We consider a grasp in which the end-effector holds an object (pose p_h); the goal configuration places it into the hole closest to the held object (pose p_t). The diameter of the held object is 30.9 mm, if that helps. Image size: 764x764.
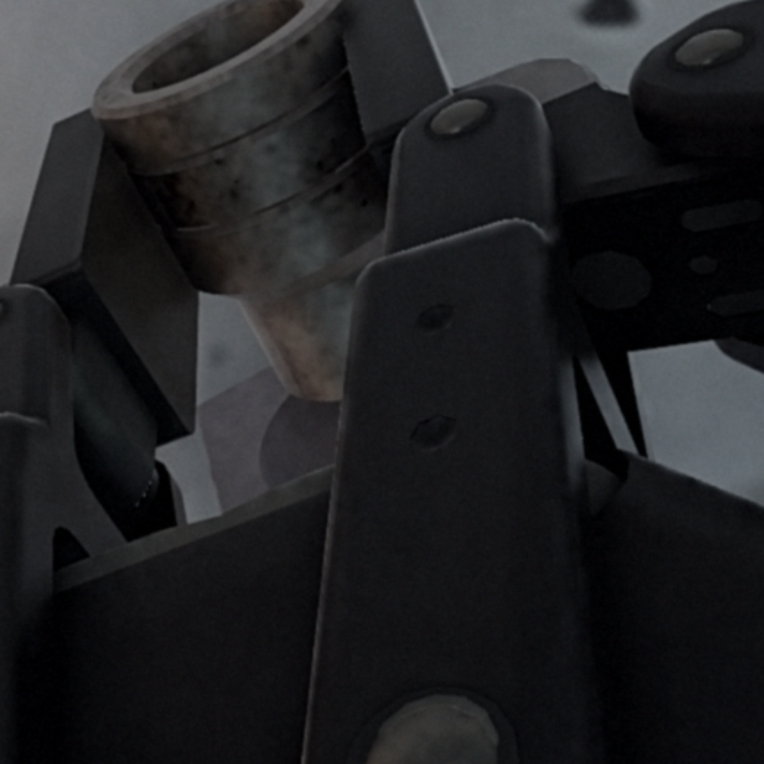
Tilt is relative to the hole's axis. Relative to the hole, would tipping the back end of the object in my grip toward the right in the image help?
No
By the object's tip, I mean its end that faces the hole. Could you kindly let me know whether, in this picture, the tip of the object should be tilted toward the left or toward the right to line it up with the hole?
The tip should be tilted toward the right.
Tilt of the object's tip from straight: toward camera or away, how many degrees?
Toward, 4°
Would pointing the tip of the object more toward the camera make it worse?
Yes
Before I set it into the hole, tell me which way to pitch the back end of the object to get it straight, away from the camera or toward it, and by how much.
Toward the camera by 4°
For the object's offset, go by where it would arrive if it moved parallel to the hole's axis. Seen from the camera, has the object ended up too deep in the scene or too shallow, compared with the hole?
Too shallow
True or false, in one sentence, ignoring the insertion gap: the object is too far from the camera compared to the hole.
False, it is not too far from the camera.
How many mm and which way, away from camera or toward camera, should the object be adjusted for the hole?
2.9 mm away from the camera.
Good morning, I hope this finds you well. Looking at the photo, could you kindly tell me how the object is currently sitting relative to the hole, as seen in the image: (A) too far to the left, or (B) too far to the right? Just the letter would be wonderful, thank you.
B
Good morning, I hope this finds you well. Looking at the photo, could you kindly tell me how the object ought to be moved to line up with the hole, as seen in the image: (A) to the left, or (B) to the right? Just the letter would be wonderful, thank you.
A
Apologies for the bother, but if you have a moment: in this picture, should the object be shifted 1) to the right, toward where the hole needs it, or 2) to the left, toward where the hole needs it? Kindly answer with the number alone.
2
